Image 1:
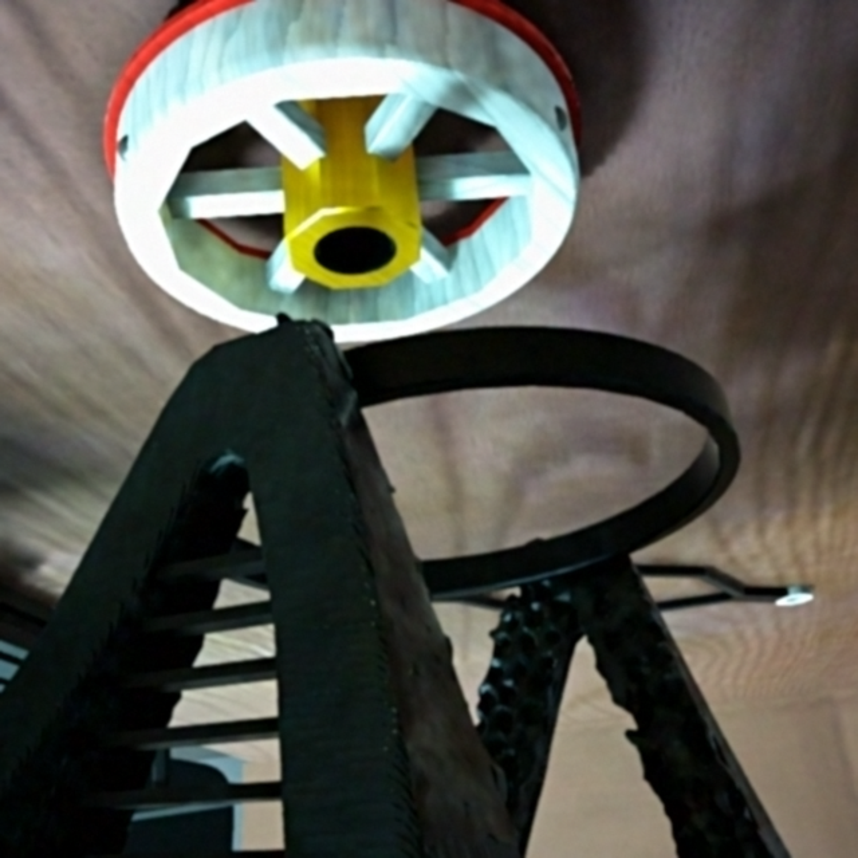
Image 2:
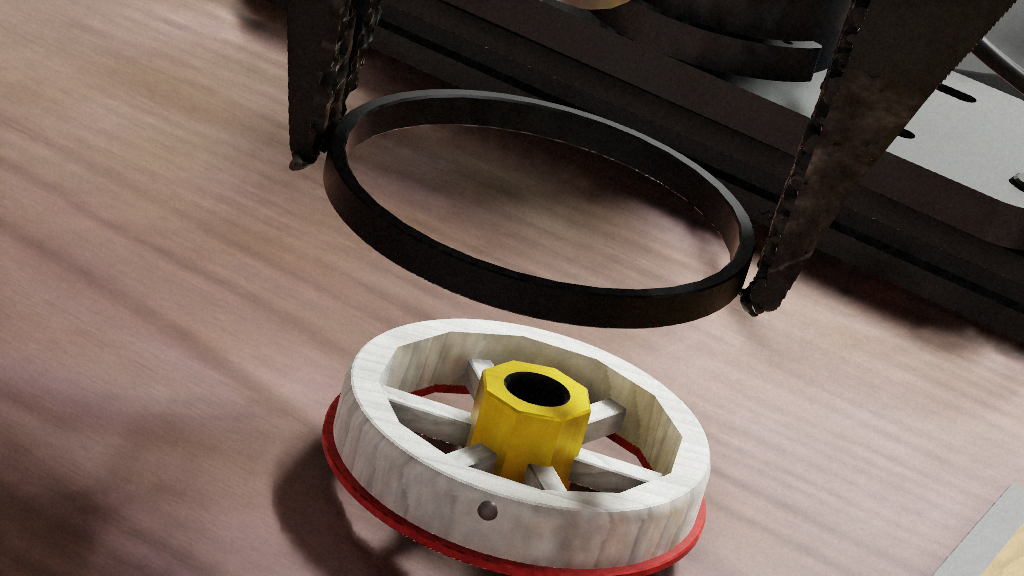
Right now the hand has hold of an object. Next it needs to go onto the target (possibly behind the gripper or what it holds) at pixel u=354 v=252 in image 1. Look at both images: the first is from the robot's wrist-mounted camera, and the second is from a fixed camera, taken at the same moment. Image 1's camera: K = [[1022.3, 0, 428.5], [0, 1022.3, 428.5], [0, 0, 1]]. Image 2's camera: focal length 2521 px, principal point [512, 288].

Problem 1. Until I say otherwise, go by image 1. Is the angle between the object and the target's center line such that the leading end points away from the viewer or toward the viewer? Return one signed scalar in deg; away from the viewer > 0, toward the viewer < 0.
1
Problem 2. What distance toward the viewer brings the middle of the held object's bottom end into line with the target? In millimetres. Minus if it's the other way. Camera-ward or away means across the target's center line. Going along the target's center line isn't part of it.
2.5
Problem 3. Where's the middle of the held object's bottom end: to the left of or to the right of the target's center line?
Right
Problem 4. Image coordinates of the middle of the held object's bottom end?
[451, 472]
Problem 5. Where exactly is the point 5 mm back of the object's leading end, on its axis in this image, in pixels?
[456, 508]
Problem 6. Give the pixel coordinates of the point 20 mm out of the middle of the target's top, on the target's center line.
[363, 375]
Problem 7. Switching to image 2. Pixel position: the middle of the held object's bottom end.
[536, 217]
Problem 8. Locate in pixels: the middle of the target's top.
[537, 388]
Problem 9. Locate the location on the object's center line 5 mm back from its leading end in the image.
[543, 191]
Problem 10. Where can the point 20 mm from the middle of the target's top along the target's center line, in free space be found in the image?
[565, 287]
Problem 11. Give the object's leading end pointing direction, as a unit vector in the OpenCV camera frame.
[-0.24, 0.86, 0.45]
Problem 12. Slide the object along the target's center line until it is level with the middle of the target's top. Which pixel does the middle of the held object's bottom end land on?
[488, 395]
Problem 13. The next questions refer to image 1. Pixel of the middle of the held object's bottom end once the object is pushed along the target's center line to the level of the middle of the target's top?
[427, 255]
